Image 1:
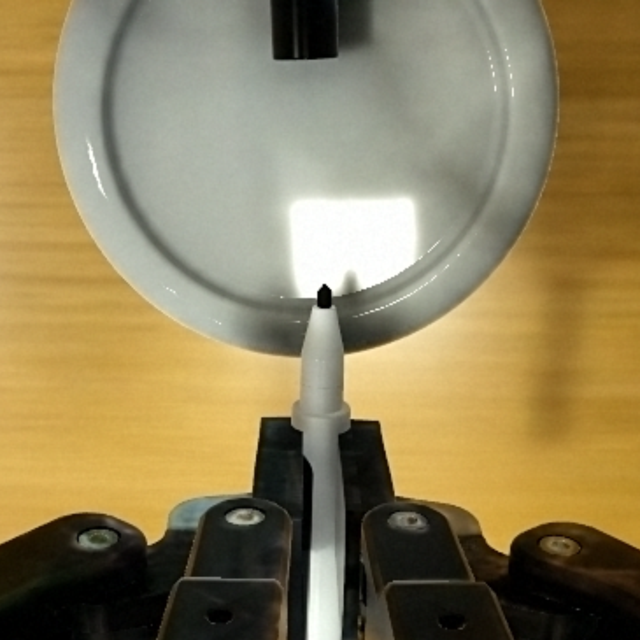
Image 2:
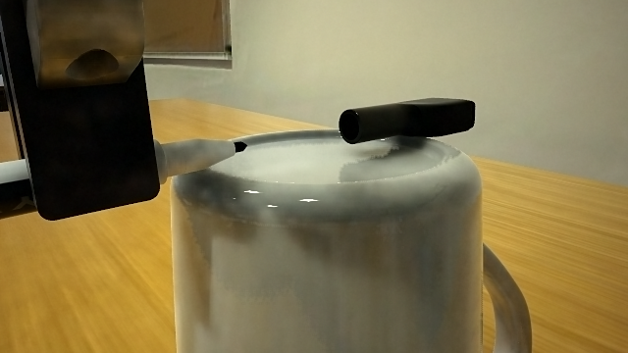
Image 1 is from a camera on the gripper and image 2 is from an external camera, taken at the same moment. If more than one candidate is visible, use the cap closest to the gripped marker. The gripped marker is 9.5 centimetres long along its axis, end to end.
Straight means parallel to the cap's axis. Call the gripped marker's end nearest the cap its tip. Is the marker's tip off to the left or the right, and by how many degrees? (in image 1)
The right, 4°
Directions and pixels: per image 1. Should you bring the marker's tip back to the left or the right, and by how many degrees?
The left, 4°
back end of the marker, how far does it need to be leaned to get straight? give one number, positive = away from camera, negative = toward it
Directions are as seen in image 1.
-2°
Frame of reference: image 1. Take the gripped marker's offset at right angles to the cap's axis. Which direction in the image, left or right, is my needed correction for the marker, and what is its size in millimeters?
Left, 1.7 mm
